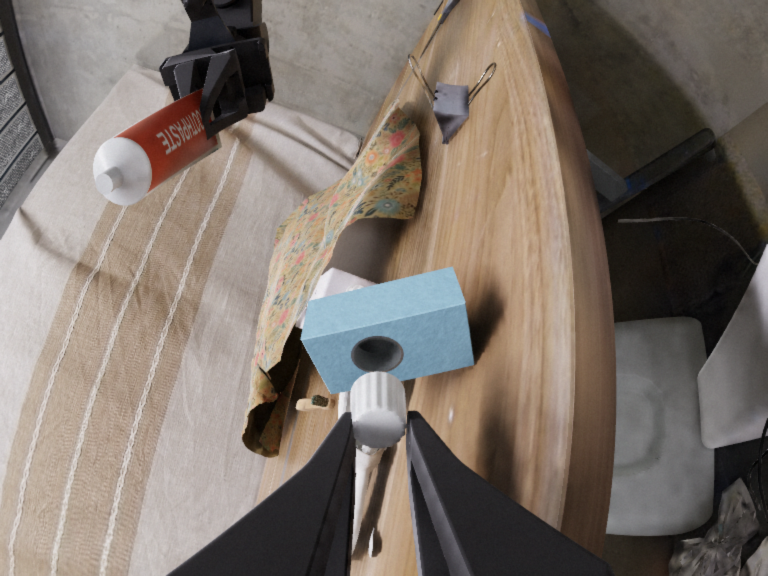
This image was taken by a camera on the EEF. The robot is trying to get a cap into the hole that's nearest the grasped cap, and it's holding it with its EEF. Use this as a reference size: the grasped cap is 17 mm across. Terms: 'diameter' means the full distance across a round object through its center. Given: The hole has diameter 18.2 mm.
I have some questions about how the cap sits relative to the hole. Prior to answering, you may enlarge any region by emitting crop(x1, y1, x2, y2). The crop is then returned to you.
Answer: crop(210, 240, 450, 480)
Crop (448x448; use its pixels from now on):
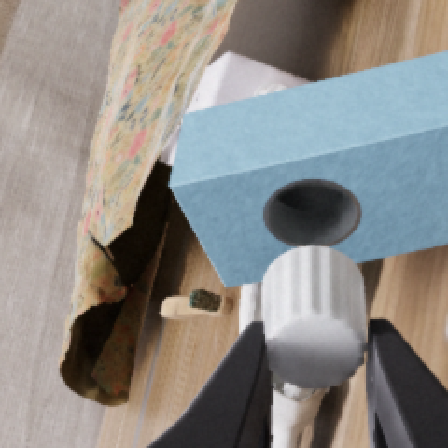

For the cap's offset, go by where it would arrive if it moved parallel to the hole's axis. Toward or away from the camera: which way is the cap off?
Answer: Toward the camera

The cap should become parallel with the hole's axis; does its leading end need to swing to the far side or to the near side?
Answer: near side

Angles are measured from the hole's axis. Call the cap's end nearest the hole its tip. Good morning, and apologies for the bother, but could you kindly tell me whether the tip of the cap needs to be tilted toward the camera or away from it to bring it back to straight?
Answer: Toward

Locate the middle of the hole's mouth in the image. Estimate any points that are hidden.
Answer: (312, 215)

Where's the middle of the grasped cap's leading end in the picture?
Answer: (313, 288)

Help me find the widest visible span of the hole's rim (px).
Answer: 89 px

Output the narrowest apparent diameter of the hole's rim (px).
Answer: 63 px

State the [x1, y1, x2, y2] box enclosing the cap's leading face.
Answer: [262, 244, 363, 328]

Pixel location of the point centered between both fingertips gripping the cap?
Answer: (318, 349)

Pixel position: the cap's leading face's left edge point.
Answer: (262, 289)

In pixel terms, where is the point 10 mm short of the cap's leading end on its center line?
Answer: (314, 322)

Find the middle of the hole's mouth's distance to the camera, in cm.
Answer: 14.4 cm

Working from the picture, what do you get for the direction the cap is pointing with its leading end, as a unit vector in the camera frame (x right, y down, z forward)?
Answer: [-0.03, -0.29, 0.96]

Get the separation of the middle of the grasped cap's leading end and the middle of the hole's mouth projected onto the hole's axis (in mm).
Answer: 27.4 mm

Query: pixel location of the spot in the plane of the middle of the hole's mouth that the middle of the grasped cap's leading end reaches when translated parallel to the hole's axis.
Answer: (309, 180)

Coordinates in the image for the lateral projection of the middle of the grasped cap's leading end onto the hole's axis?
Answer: (315, 322)
